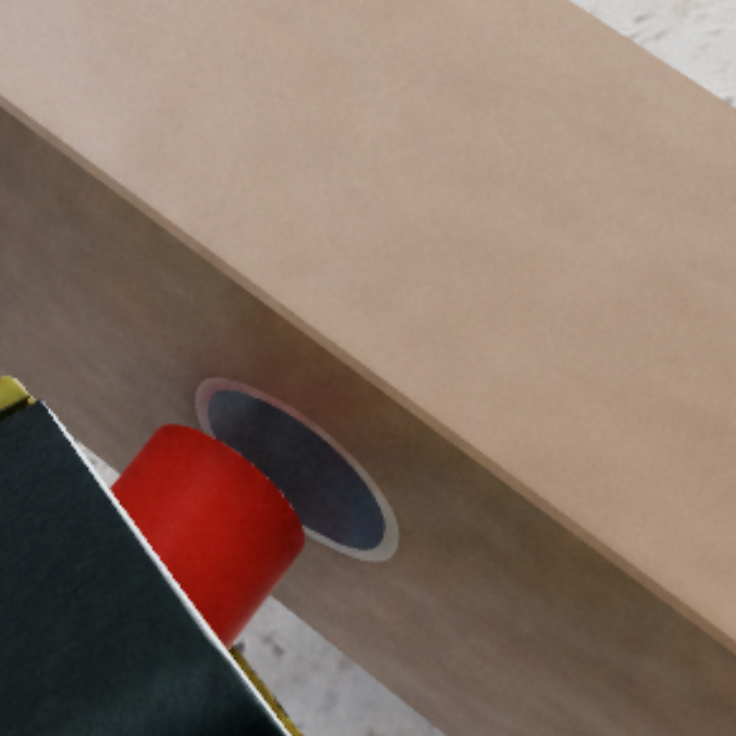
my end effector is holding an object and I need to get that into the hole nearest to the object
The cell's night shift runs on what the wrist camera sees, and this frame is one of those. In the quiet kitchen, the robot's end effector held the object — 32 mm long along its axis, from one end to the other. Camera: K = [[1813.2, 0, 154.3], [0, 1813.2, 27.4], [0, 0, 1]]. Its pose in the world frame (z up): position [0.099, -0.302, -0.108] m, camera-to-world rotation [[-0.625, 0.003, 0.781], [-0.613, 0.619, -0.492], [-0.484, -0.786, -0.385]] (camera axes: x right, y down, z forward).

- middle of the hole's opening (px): (294, 470)
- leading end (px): (229, 488)
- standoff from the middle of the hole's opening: 4 mm
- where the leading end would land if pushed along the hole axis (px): (256, 455)

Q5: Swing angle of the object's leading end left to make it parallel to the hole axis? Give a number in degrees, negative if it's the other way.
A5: -1

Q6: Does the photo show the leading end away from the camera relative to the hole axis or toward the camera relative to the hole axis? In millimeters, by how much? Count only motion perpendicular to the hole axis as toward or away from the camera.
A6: away, 3 mm

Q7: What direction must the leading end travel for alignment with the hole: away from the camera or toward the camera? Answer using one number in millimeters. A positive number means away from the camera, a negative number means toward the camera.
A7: -3

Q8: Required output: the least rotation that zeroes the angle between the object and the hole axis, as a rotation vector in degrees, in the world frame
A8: [0, 0, -1]

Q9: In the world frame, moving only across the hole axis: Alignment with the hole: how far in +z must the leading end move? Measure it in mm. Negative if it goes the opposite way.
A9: -1

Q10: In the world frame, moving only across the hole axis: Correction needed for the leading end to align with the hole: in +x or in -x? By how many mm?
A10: -x, 4 mm

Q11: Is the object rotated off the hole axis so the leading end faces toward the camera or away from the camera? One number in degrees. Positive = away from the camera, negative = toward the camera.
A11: 1

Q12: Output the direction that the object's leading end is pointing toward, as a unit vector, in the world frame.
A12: [0.02, -1.00, 0.00]
